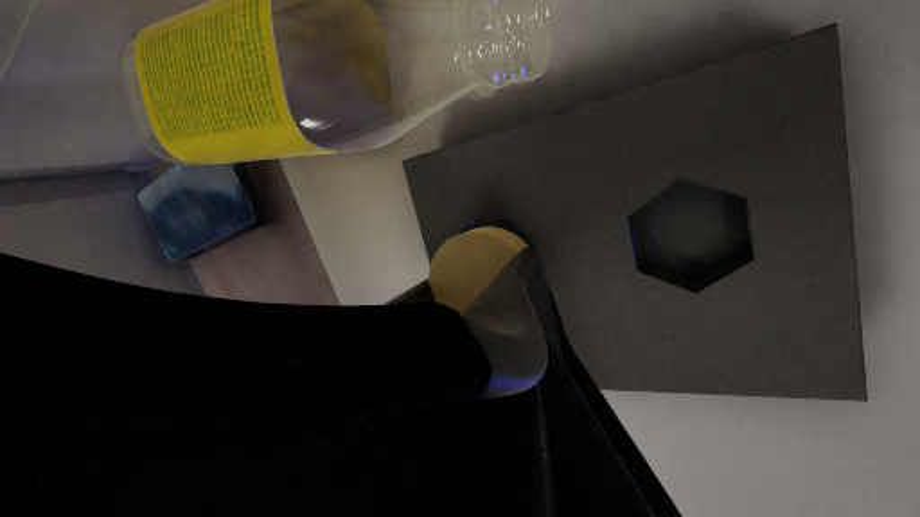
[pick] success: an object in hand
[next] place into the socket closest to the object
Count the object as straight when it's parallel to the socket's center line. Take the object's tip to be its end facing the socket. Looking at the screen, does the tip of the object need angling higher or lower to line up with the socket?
Higher
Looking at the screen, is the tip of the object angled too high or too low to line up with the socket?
Too low
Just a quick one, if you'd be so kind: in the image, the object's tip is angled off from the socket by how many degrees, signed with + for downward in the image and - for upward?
+6.8°
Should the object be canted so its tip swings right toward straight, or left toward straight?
Right
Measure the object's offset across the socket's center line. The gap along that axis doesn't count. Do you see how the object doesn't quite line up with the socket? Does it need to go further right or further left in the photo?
It needs to go further left.
